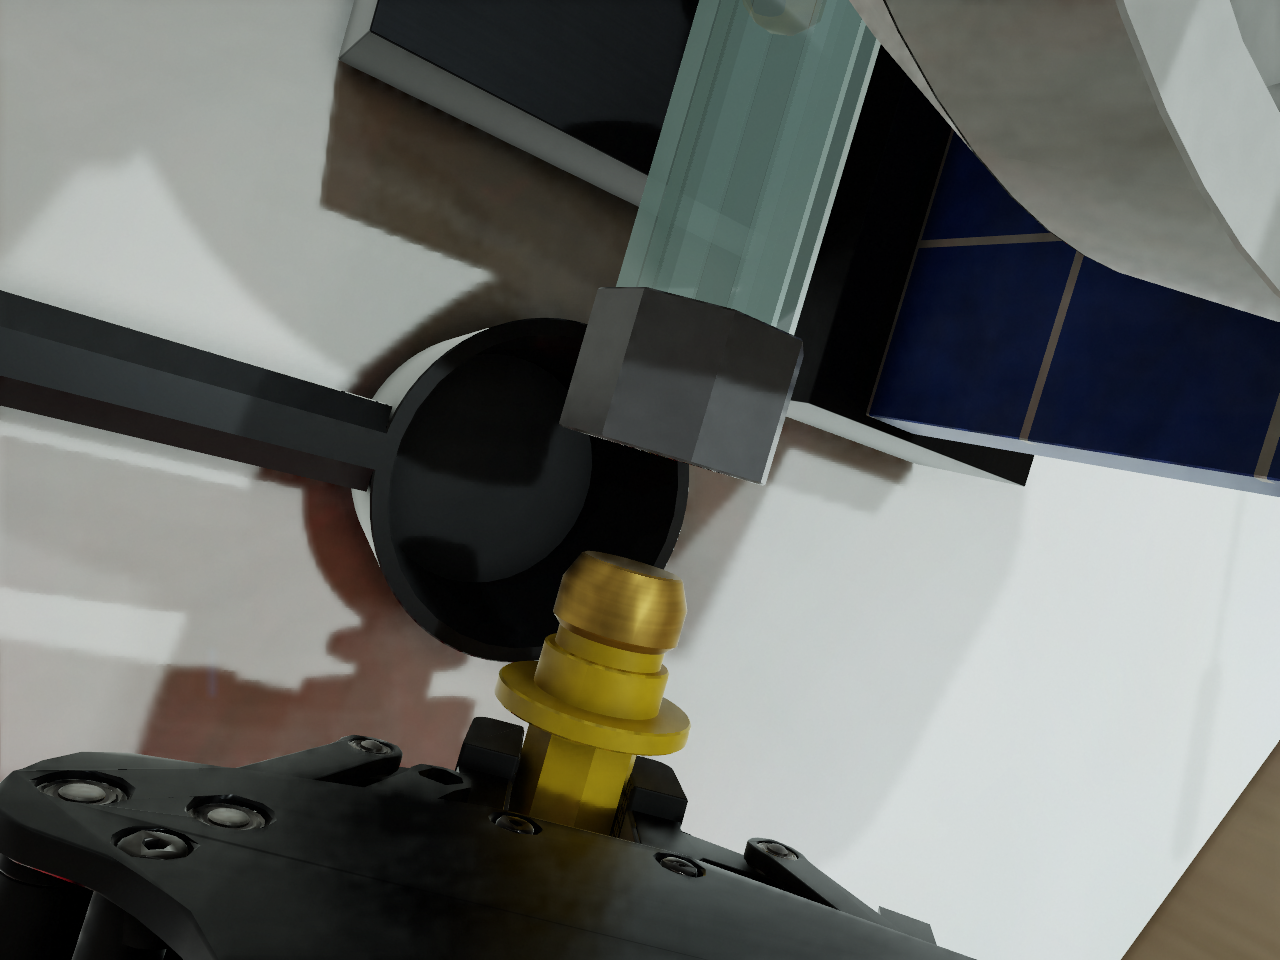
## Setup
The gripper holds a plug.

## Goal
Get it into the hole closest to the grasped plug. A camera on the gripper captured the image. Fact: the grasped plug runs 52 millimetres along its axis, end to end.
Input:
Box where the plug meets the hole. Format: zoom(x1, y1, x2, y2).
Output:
zoom(320, 340, 850, 870)
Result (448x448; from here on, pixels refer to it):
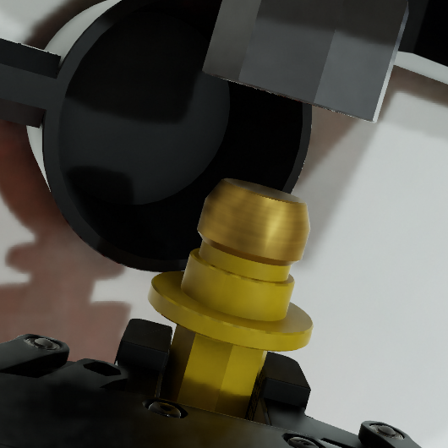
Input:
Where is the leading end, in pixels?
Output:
[264, 190]
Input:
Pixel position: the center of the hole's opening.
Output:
[290, 98]
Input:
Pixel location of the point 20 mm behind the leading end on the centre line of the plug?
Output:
[231, 305]
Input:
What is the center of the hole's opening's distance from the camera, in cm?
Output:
12.4 cm
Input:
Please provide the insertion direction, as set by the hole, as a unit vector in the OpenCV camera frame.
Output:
[0.28, -0.96, -0.03]
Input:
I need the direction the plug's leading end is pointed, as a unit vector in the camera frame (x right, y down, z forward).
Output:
[0.27, -0.96, -0.01]
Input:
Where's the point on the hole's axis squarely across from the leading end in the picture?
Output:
[264, 188]
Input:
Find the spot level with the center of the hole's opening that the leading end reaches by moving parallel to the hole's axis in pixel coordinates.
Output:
[291, 98]
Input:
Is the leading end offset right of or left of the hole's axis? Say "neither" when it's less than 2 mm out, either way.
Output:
neither
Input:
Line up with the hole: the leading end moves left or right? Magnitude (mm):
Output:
Left, 0.2 mm
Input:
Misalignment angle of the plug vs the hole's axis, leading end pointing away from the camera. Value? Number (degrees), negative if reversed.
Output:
1.2
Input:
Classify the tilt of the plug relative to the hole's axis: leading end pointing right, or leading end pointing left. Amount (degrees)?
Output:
Left, 0.6 degrees
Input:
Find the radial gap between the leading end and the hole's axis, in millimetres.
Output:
1.8 mm
